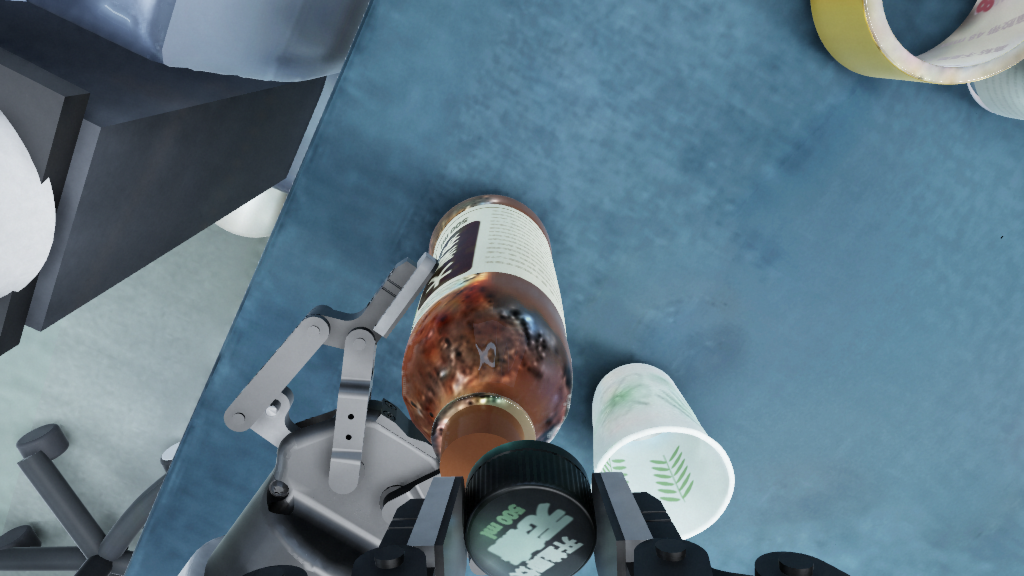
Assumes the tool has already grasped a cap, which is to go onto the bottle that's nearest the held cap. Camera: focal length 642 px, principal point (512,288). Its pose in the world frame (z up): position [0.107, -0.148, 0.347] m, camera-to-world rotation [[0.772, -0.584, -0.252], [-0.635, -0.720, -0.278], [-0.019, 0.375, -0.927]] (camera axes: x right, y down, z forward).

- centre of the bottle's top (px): (481,468)
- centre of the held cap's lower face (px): (527,491)
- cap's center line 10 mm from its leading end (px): (528,520)
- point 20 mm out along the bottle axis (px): (477,516)
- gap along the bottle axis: 26.8 mm
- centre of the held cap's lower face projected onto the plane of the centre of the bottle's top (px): (527,428)
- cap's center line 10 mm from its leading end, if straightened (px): (527,520)
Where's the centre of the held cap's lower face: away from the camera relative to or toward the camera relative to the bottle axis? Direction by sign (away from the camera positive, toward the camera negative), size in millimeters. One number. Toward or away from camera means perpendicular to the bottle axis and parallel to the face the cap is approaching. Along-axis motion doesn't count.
-14.7
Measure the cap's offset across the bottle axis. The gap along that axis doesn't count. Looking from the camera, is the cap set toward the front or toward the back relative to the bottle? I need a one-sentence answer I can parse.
It is set toward the front.
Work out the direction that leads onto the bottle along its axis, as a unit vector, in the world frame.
[0.00, 0.00, -1.00]
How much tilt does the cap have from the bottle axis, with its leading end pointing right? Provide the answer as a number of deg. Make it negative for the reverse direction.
-0.8
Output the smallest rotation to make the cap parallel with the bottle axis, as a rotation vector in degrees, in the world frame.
[0, -1, 0]
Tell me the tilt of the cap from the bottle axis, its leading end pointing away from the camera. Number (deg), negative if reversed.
0.7
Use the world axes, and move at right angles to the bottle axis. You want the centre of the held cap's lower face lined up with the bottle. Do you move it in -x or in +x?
-x
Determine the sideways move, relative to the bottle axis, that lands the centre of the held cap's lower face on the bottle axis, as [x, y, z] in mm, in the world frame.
[-19.2, -2.4, 0.0]
